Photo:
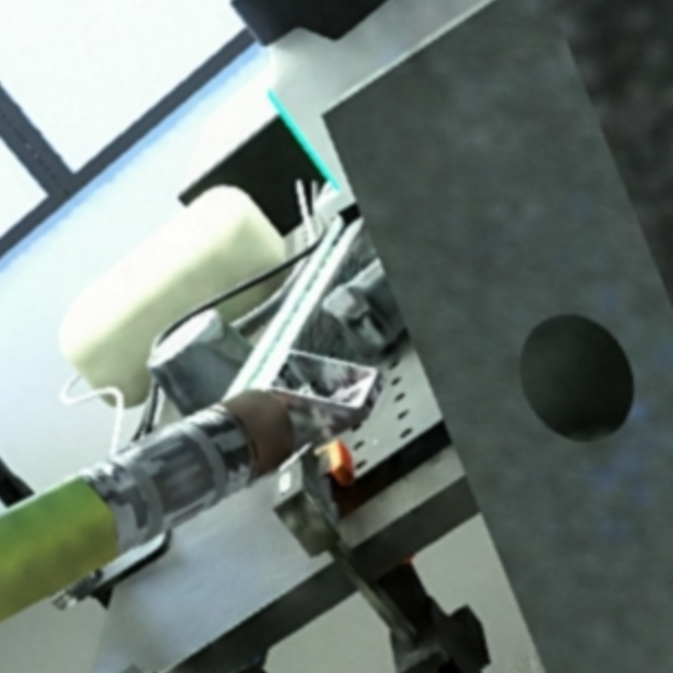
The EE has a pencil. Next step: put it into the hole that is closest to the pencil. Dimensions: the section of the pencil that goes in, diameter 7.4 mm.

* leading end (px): (267, 425)
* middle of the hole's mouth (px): (574, 378)
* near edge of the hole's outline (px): (627, 357)
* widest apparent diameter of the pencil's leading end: 84 px
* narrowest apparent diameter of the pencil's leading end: 53 px
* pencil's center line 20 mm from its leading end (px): (81, 523)
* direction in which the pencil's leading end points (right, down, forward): [0.78, -0.40, 0.48]
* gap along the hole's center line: 34 mm
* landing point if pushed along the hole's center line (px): (539, 314)

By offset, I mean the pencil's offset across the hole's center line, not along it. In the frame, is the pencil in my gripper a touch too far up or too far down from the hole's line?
up

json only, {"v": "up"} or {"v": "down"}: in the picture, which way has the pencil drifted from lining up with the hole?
{"v": "up"}

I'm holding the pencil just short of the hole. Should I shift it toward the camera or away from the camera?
I should shift it toward the camera.

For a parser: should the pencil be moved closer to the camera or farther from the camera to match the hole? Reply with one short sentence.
It should be moved closer to the camera.

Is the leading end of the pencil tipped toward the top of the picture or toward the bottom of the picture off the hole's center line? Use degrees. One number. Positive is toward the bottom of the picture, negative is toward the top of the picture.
-4
